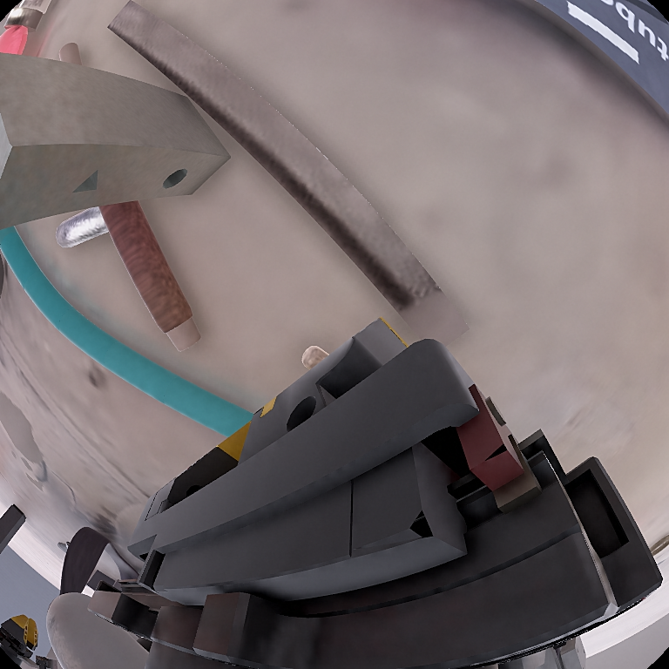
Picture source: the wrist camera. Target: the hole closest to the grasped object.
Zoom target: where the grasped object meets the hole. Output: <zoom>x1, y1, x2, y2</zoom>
<zoom>10, 120, 340, 450</zoom>
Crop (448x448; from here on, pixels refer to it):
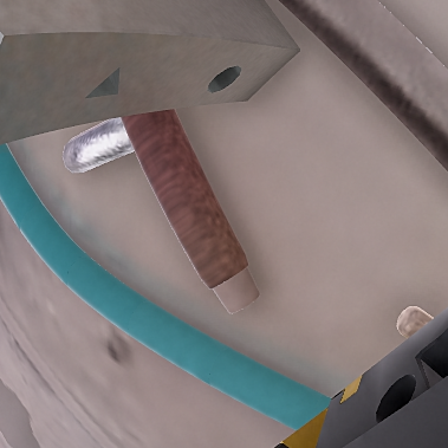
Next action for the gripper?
Swing the grasped object's back end 17 deg left and 16 deg to the near side, pivoting on its leading end. Shift the grasped object 1.8 mm left and 1.8 mm to the near side. Then slide it straight in.
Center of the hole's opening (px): [224, 79]
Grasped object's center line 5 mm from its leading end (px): [419, 327]
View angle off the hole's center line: 66 deg
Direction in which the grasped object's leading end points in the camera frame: [-0.68, -0.50, -0.54]
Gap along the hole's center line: 73.0 mm
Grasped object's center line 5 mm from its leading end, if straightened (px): [416, 333]
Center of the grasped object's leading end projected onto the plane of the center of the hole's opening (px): [232, 77]
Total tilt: 23 deg
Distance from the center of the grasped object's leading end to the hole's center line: 2.6 mm
